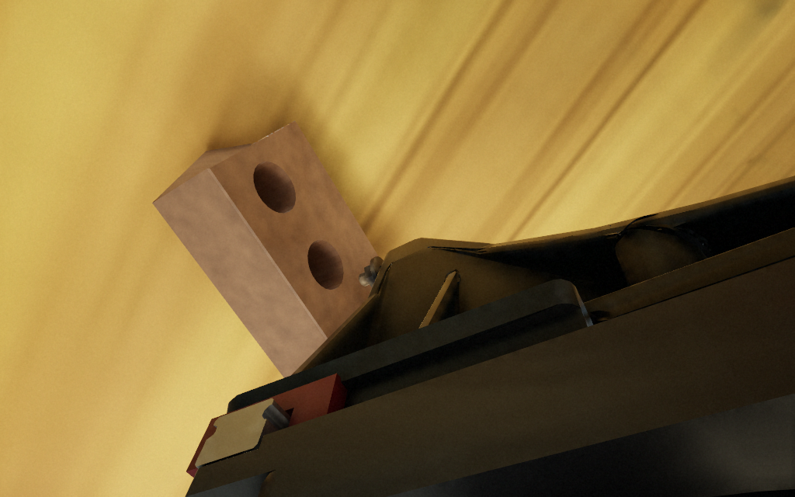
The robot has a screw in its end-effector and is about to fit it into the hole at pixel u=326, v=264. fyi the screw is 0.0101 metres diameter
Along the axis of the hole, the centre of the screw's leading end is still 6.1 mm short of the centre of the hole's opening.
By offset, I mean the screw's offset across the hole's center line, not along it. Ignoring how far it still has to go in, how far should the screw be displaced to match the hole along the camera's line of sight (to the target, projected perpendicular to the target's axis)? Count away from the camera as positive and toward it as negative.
-6 mm
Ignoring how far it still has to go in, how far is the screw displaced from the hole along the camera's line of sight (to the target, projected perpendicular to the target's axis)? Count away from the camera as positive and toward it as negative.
+6 mm
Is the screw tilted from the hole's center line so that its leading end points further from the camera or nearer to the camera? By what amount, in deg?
9° nearer
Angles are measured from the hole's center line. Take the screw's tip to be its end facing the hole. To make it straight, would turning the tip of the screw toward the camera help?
No
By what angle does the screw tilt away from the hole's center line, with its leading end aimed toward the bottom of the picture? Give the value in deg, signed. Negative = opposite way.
2
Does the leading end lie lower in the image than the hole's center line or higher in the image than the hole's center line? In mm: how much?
8 mm lower
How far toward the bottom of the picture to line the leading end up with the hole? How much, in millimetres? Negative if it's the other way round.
-8
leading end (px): x=361, y=280
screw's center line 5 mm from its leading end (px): x=375, y=274
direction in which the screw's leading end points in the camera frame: [-0.86, 0.36, 0.36]
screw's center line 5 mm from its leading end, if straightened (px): x=374, y=276
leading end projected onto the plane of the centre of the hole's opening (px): x=346, y=285
